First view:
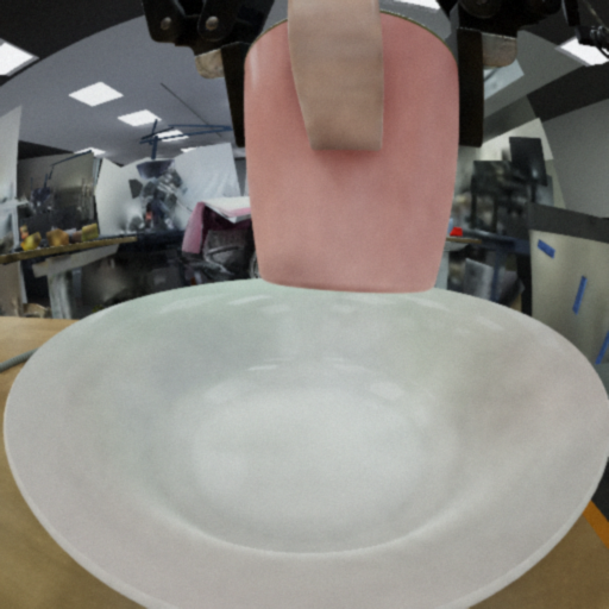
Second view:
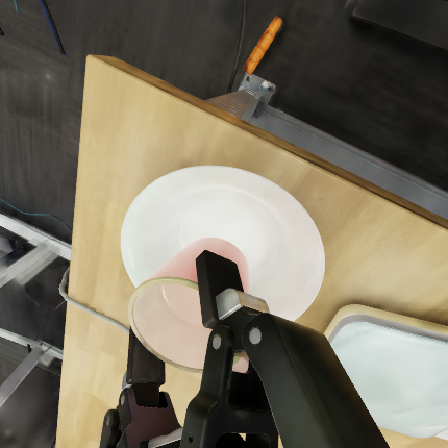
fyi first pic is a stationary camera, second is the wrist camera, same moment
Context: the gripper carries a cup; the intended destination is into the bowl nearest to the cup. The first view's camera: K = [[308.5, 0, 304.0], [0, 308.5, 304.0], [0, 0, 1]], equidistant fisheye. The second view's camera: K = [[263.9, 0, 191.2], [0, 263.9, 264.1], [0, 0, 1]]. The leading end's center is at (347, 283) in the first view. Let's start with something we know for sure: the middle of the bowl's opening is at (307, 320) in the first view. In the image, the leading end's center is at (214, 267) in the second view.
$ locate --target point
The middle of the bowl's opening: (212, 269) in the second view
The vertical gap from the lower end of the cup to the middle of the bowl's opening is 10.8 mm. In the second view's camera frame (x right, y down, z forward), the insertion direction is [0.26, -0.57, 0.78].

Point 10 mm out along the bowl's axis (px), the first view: (307, 286)
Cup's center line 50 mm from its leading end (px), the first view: (351, 118)
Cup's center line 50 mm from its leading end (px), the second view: (192, 311)
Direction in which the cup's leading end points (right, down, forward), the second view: [0.33, -0.50, 0.80]
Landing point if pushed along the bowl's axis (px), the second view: (217, 259)
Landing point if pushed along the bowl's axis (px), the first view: (346, 319)
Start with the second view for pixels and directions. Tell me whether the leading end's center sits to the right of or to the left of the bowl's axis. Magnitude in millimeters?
Right, 0.8 mm
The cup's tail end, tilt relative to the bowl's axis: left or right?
Left
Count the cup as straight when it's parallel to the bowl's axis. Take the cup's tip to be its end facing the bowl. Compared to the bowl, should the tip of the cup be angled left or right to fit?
Left.
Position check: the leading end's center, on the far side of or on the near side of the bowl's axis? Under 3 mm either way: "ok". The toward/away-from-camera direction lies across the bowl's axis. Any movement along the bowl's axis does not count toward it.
Near side
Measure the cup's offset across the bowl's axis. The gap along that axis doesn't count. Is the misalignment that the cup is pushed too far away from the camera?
No
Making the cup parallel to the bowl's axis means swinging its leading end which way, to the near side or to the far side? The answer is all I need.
Near side
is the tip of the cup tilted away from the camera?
yes
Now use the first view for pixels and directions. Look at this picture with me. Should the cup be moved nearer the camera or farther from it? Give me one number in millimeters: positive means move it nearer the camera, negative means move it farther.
+1.5 mm
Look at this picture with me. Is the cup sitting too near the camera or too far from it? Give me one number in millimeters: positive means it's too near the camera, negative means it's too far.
-1.5 mm
